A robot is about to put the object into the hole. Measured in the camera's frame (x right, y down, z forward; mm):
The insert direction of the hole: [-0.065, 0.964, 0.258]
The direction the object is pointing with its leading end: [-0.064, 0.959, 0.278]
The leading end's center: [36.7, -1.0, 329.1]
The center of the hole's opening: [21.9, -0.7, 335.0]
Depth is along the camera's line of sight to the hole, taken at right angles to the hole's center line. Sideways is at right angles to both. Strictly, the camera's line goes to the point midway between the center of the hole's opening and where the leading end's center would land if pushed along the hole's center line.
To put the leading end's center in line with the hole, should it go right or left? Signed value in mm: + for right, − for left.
-15.1

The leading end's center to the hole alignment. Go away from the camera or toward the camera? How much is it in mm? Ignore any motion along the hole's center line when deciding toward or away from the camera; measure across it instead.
4.0 mm away

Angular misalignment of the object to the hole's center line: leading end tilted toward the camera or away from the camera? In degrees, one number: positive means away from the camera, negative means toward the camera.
1
